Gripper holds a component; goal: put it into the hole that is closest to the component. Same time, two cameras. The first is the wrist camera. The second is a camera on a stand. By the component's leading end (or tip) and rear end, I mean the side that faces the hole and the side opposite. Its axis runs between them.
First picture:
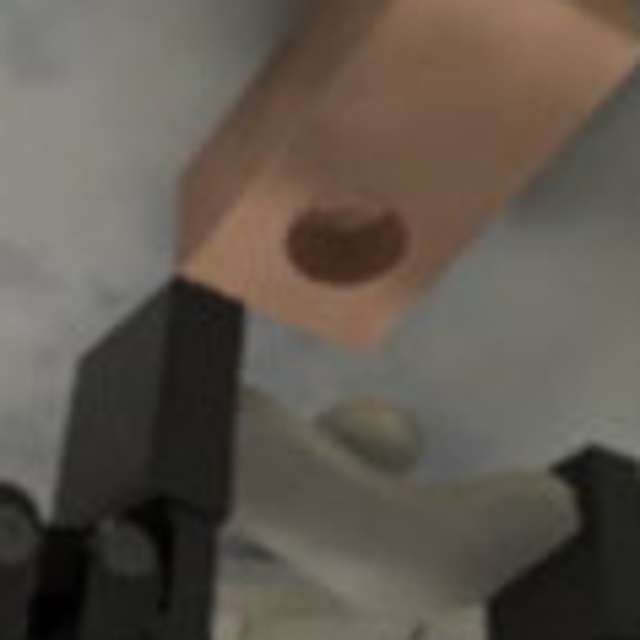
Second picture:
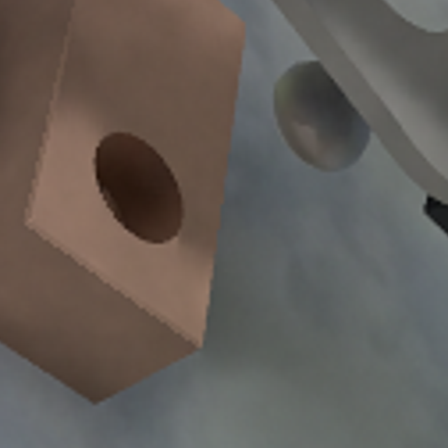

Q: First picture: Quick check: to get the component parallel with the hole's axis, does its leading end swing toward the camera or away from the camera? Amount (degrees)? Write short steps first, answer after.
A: If it were straight, the component would be seen about 51° from end-on
It's seen about 51° from end-on
Its rear end leans 51 - 51 = 0°
Answer: 0 deg

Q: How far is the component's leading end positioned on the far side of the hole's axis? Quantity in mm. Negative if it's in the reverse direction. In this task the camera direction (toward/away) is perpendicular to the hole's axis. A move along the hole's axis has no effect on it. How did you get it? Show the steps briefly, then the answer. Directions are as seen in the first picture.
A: The first picture: leading end at [361, 419], hole at [346, 242]
The second picture: leading end at [295, 130], hole at [139, 187]
Let g be the gap along the axis, d the offset away from the first picture's camera, and s the offset to the right in the first picture
s ≈ -0.3 mm
In the first picture it looks 18.6 mm out along the axis: 0.7 g + 0.72 d = 18.6
In the second picture it looks 17.5 mm out along the axis: 0.81 g - 0.19 d + 0.56 s = 17.5
Solving: g = 22.7 mm, d = 3.8 mm
Answer: 3.8
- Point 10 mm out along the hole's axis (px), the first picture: [352, 306]
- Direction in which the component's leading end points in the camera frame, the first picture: [-0.07, -0.58, 0.81]
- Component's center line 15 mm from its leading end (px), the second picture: [402, 69]
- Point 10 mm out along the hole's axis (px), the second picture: [201, 150]
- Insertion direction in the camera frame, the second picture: [-0.77, 0.42, 0.49]
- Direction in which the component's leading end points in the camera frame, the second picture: [-0.77, 0.41, 0.48]
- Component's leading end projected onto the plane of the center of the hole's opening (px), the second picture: [149, 217]
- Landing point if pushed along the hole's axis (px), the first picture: [346, 266]
